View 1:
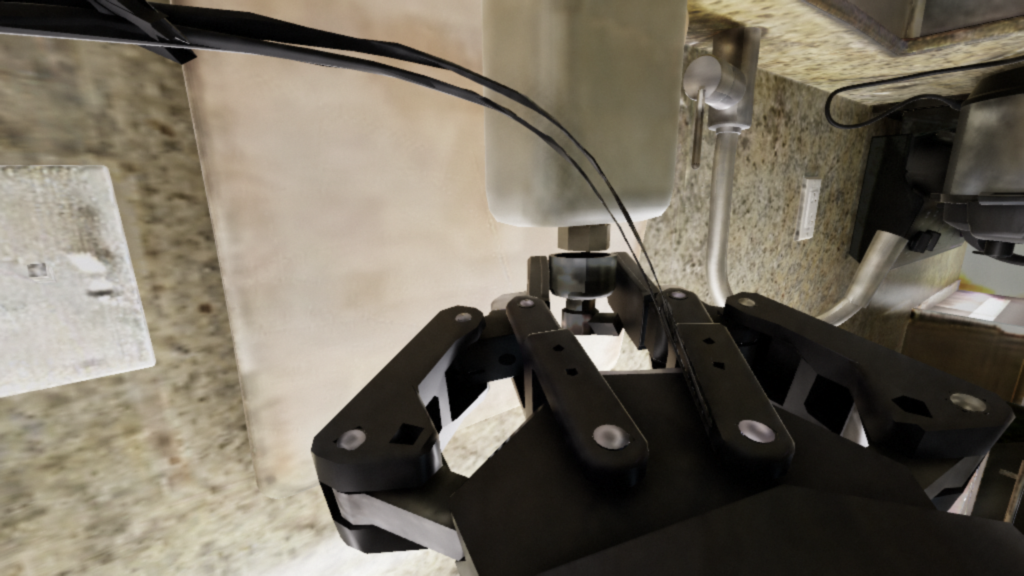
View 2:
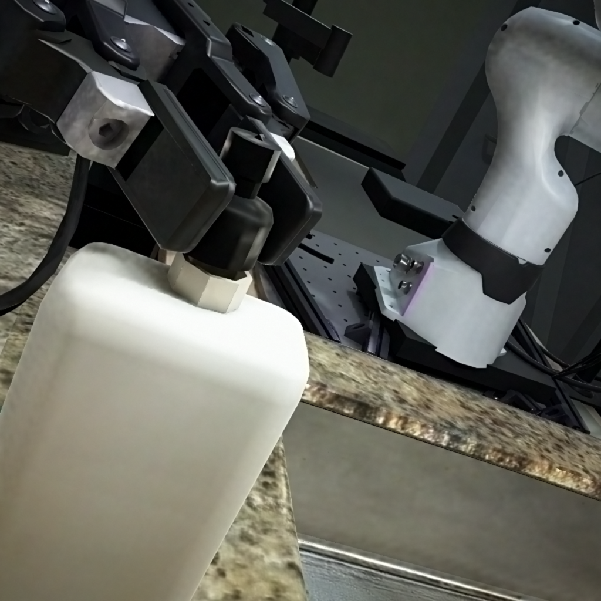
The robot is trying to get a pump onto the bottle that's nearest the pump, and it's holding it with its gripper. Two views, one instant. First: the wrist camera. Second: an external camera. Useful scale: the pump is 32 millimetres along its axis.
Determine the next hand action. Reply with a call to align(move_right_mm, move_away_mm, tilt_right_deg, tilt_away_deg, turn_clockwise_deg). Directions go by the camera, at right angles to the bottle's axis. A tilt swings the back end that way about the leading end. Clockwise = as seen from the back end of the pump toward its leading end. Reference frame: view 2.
align(2.6, -1.3, 1, -1, 0)
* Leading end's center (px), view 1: [582, 253]
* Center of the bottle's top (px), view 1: [583, 247]
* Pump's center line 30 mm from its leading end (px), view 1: [579, 329]
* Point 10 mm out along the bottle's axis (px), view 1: [582, 273]
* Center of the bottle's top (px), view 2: [216, 262]
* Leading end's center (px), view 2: [210, 250]
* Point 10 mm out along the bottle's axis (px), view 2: [232, 228]
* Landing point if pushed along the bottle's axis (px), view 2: [207, 256]
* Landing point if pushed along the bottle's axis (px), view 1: [582, 248]
